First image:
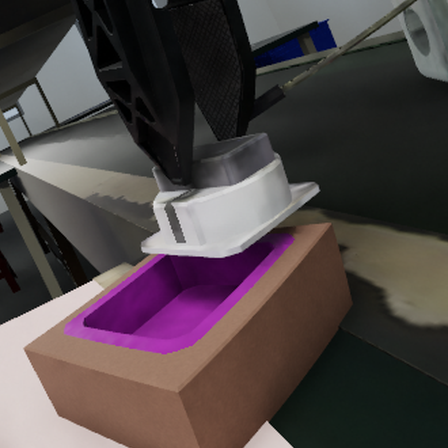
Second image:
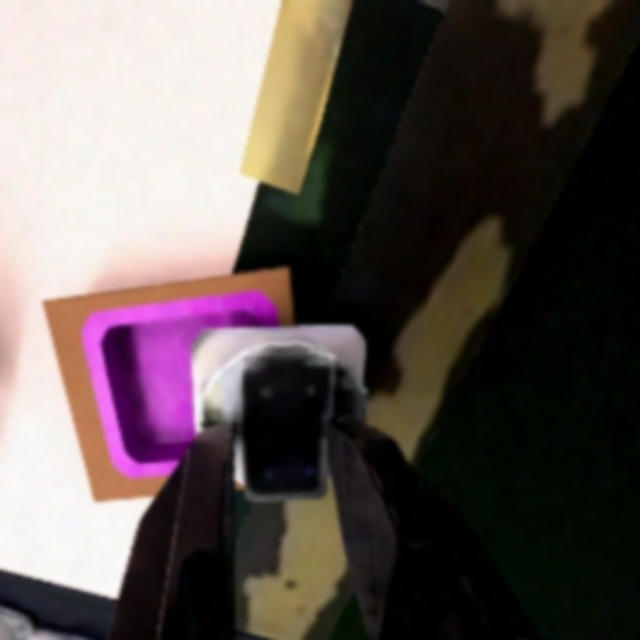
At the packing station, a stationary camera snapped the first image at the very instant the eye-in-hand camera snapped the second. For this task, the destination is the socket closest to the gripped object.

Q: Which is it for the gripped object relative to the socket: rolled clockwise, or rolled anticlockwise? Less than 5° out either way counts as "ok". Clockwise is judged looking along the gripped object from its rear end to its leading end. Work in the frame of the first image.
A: Clockwise
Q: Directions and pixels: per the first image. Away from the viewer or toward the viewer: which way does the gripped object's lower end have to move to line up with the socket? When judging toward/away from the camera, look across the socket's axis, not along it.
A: Toward
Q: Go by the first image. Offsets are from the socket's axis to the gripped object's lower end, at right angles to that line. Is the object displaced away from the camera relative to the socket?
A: Yes
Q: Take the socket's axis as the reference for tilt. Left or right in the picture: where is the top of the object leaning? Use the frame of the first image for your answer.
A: Right
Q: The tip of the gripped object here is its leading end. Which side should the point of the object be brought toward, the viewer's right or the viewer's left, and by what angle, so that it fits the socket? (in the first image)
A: The viewer's right, 3°
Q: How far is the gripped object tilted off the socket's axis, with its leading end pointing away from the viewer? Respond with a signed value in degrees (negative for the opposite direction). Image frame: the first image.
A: -1
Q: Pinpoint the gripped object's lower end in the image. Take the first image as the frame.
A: (231, 224)
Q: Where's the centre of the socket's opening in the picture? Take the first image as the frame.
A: (177, 285)
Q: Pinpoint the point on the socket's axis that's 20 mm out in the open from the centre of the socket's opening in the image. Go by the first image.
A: (154, 228)
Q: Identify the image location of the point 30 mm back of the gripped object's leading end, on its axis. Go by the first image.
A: (202, 138)
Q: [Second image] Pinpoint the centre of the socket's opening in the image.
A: (189, 391)
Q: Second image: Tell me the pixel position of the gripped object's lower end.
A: (276, 402)
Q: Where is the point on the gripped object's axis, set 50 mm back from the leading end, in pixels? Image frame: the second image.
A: (302, 486)
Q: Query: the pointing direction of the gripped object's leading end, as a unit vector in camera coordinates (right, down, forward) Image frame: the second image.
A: [-0.01, -0.30, 0.96]
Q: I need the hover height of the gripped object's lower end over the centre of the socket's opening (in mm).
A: 6.3 mm
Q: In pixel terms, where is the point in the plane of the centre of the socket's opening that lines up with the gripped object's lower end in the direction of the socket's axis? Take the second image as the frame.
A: (276, 396)
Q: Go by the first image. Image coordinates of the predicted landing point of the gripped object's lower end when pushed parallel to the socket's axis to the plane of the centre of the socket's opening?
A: (238, 240)
